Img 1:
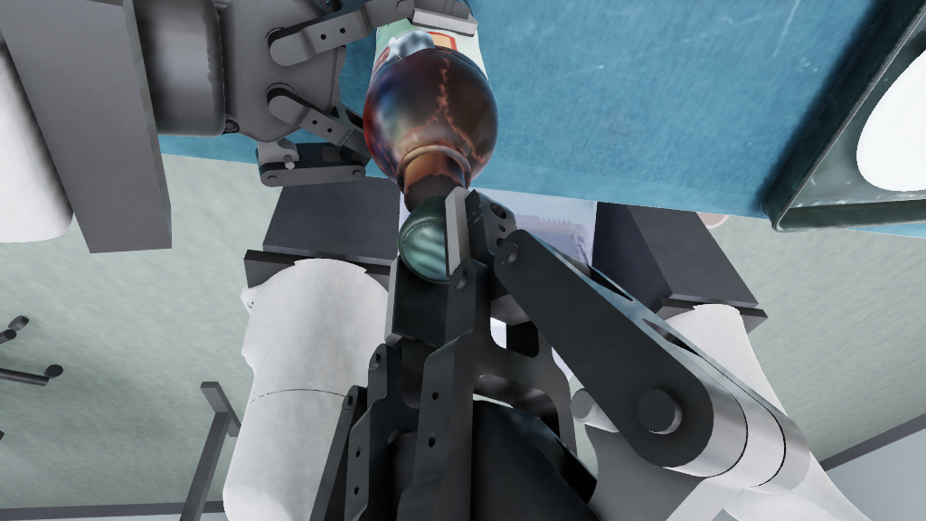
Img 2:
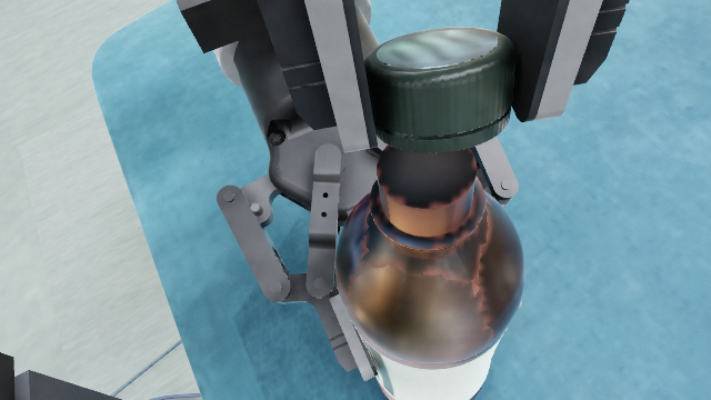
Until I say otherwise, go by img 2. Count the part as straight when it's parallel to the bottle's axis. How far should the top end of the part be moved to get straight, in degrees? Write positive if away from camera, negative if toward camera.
-20°
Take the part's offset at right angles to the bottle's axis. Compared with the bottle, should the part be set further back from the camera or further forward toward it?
Further back
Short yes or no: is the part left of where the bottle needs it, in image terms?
No
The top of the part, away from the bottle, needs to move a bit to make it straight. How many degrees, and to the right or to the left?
3° to the right
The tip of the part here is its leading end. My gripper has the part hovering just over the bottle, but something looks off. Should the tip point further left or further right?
Further left.
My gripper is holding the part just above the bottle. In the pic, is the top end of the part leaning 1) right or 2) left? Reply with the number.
2
